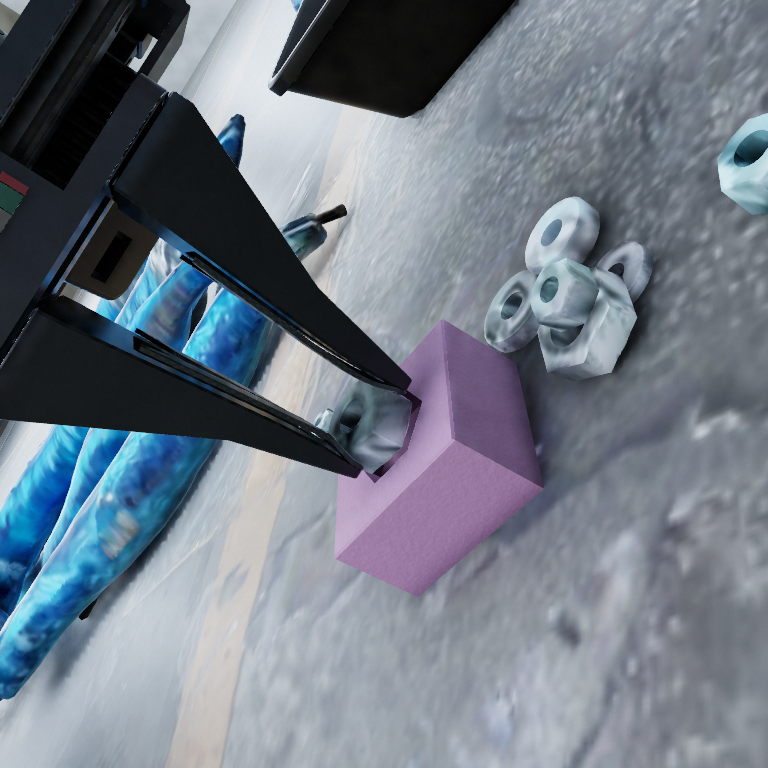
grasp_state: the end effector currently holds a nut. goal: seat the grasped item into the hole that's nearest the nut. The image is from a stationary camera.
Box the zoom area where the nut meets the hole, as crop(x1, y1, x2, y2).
crop(300, 330, 480, 510)
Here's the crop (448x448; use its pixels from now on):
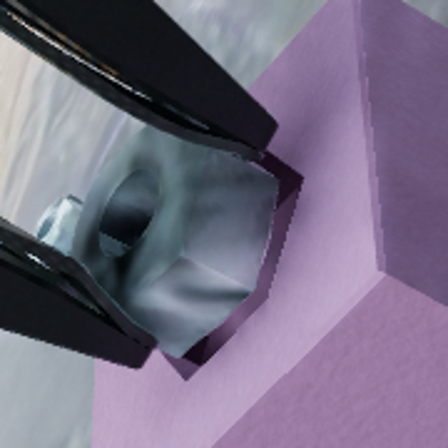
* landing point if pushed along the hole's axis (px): (225, 261)
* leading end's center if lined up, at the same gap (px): (210, 253)
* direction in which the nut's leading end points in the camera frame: [0.77, 0.41, 0.49]
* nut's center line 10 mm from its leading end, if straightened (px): (124, 206)
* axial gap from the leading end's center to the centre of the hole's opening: 1.6 mm
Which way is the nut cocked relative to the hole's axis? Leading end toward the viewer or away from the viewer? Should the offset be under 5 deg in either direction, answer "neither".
away
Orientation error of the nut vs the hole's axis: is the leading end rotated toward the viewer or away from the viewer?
away
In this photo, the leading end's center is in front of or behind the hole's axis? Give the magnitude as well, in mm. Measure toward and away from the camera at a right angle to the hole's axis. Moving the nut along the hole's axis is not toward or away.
in front, 0.3 mm
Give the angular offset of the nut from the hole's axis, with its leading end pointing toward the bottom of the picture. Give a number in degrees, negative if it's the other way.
-1
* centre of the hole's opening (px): (224, 261)
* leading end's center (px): (211, 253)
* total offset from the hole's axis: 0.3 mm
